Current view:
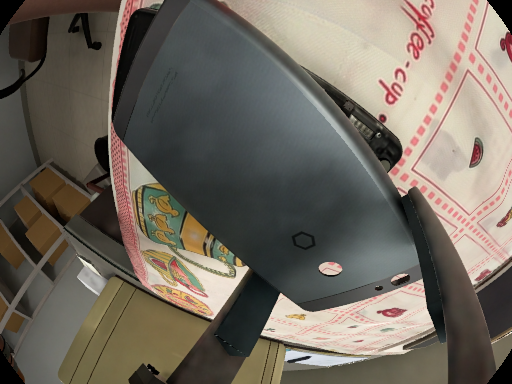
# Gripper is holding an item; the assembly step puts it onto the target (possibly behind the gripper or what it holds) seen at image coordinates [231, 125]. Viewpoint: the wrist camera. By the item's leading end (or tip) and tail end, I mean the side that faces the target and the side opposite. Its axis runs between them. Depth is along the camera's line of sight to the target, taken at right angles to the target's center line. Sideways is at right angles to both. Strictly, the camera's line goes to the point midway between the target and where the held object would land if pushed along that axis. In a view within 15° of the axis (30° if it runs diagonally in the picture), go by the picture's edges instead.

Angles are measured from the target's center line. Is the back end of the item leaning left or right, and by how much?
Left, 8.2°
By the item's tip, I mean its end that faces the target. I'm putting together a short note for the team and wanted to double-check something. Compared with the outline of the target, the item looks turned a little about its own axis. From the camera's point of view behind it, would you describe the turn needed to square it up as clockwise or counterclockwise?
Counterclockwise
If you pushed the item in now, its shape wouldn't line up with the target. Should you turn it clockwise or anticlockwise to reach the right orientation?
Turn it anticlockwise.
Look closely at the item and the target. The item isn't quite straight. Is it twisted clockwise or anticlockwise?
clockwise
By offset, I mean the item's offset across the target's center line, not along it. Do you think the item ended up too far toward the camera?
No
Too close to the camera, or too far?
Too far.
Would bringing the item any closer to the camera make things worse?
No
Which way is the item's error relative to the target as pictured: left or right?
Right
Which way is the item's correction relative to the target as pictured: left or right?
Left
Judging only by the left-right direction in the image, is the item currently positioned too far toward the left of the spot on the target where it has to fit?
No
